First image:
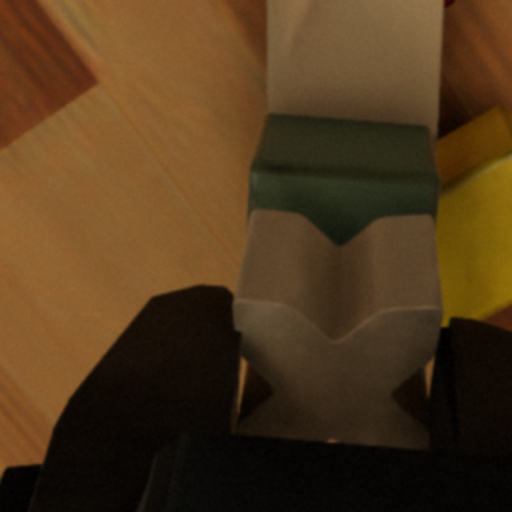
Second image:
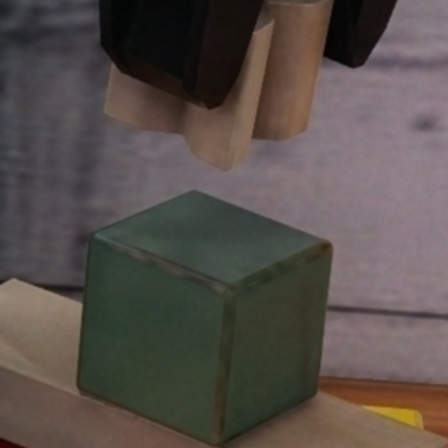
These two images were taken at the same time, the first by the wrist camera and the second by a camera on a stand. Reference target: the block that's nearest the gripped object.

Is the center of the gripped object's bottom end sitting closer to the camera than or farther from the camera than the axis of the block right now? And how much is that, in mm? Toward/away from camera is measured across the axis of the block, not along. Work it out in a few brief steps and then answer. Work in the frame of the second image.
The second image: leading end at x=206, y=123, block at x=212, y=235
The first image: leading end at x=338, y=290, block at x=338, y=261
Let g be the gap along the axis, d the offset away from the second image's camera, and s the offset to the right in the second image
s ≈ -2.8 mm
In the second image it looks 18.0 mm out along the axis: 0.92 g + 0.4 d = 18.0
In the first image it looks 0.2 mm across the axis (right is positive): 0.85 d + 0.52 s = 0.2
Solving: g = 18.7 mm, d = 1.9 mm
Answer: 1.9 mm farther
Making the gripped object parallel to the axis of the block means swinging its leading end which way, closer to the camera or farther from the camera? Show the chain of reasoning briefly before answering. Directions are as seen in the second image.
If it were straight, the gripped object would be seen about 68° from end-on
It's seen about 65° from end-on
Its rear end leans 68 - 65 = 3° closer to the camera, so its leading end points farther from the camera
Answer: closer
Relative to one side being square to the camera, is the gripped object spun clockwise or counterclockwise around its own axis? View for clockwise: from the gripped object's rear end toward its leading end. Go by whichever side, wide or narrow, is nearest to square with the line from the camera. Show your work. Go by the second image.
Across its leading end, its midline runs from x=144, y=94 to x=269, y=152
Square to the camera, that would run from x=130, y=108 to x=282, y=137
So it's rolled about 30° clockwise
Answer: clockwise
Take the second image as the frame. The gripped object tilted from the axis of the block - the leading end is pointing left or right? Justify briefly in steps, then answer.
Leading end at x=206, y=123
10 mm back along its center line: x=217, y=67
If it were straight, that would be at x=212, y=65
The difference has a component of 5.1 px right
At about 6.27 px/mm, that's 5.1 / 6.27 = 0.8 mm
Its rear end leans asin(0.8 / 10) = 5° that way, so its leading end points left
Answer: left
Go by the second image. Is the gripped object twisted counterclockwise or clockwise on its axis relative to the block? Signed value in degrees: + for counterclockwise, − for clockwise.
3
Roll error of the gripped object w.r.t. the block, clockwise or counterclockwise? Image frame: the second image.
counterclockwise
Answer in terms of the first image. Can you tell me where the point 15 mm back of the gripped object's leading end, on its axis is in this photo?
x=336, y=350
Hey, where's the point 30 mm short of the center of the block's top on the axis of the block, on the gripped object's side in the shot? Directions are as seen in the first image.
x=335, y=350
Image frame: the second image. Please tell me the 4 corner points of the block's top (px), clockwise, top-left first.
x=84, y=230, x=193, y=185, x=338, y=240, x=232, y=289
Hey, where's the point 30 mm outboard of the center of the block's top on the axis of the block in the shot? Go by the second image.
x=230, y=63
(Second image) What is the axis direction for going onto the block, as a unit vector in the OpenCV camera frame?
[-0.12, 0.91, 0.39]
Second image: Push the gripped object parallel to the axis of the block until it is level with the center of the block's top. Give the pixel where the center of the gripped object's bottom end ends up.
x=195, y=229
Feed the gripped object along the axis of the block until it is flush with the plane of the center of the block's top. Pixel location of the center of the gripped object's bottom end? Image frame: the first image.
x=340, y=240
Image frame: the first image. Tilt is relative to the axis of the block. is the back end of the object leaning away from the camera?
yes
